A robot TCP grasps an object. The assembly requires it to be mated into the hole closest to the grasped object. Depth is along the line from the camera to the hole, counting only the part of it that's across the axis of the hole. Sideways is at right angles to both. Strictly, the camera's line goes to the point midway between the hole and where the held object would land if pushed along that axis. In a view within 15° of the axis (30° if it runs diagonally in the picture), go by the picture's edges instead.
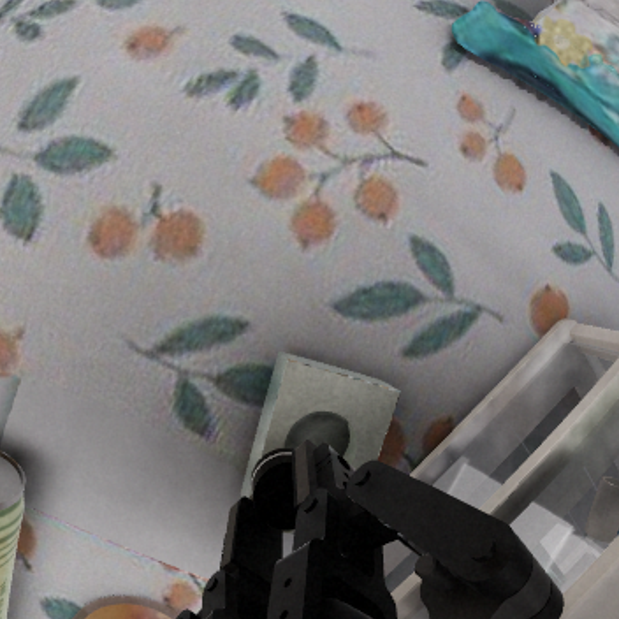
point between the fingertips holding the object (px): (286, 498)
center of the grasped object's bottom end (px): (283, 478)
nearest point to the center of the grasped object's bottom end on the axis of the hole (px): (326, 455)
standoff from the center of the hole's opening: 10.4 mm
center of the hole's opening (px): (321, 447)
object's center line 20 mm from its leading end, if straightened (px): (290, 498)
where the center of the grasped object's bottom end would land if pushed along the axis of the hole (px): (280, 469)
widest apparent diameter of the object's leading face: 65 px
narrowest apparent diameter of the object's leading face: 60 px
